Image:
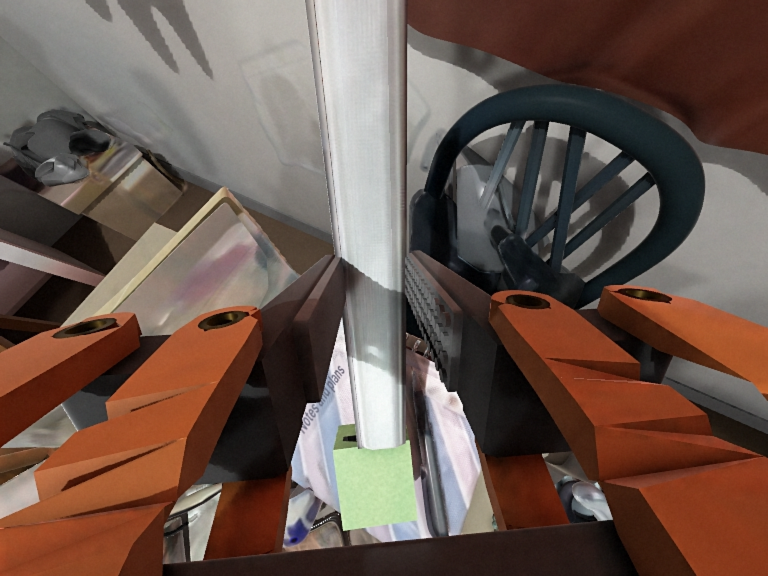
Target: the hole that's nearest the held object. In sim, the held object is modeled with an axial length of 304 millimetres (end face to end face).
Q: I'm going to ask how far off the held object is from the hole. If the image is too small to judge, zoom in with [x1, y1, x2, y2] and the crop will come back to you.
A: [260, 230, 530, 500]
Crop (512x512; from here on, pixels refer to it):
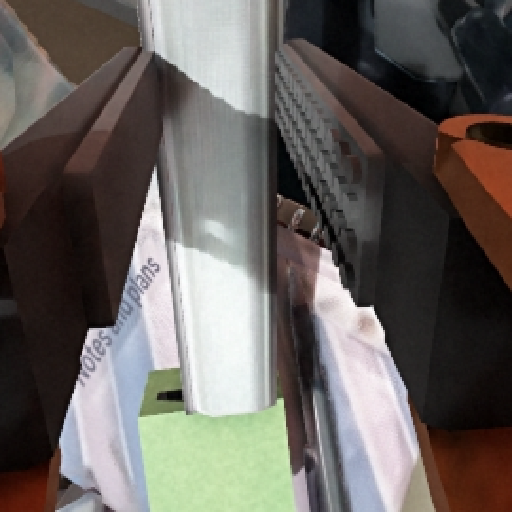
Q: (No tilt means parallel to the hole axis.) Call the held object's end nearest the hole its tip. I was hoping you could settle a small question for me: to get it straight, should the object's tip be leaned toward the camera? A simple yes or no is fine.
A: Yes
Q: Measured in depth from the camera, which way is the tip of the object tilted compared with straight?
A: Away from the camera
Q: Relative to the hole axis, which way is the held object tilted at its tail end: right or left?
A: Right
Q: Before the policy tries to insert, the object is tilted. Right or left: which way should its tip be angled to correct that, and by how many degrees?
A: Right, 1.6 degrees
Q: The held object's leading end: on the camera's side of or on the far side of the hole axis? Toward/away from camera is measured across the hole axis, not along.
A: Camera's side
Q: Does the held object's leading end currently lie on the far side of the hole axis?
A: No
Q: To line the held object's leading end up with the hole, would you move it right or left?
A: Left
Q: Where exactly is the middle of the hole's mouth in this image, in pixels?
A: (210, 391)
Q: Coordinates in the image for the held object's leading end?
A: (231, 410)
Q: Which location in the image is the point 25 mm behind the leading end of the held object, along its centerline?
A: (228, 359)
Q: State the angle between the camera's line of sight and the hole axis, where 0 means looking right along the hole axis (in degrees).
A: 53.7
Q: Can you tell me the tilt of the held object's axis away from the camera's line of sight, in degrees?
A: 33.1
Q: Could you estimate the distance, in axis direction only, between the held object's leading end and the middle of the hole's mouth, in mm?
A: 3
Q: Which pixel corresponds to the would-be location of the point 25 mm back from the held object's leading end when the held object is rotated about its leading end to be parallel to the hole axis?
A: (223, 340)
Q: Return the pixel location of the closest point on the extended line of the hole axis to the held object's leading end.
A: (209, 384)
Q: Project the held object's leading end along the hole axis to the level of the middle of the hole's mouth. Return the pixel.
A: (232, 418)
